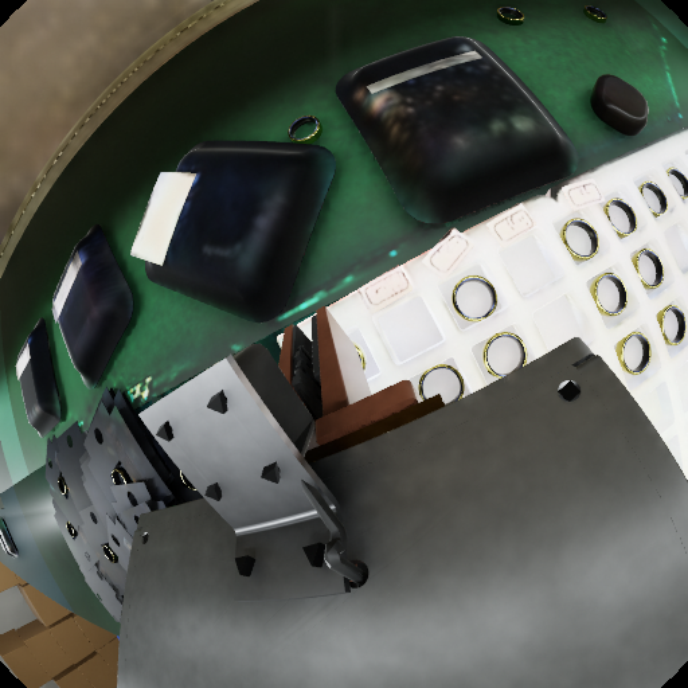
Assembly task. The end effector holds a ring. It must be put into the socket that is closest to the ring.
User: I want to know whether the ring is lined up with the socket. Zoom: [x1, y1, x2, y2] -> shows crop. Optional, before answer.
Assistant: [270, 300, 410, 440]
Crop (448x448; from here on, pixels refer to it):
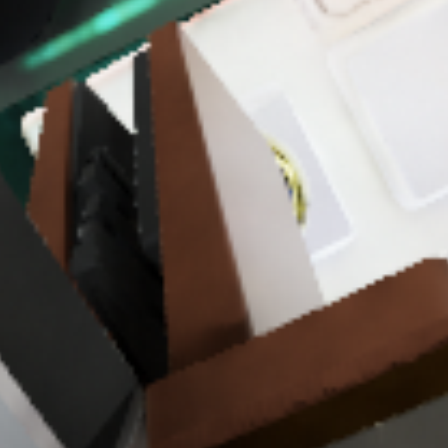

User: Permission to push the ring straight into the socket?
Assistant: No. Swing the ring's back end 8 degrees up in the image and 3 degrees away from the camera, pivoting on its leading end. Then slide it straight in.

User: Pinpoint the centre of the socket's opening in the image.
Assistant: (241, 197)

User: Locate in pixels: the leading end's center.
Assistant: (234, 199)

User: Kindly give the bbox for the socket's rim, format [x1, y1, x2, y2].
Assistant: [132, 79, 357, 311]

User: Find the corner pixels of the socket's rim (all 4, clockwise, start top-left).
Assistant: (132, 159), (277, 79), (357, 236), (206, 311)

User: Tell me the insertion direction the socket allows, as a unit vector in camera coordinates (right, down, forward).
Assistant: [0.27, 0.00, 0.96]

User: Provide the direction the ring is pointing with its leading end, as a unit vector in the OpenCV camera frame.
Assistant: [0.20, -0.13, 0.97]

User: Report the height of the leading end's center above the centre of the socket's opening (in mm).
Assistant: 7

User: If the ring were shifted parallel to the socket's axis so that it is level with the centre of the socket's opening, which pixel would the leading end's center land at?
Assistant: (247, 197)
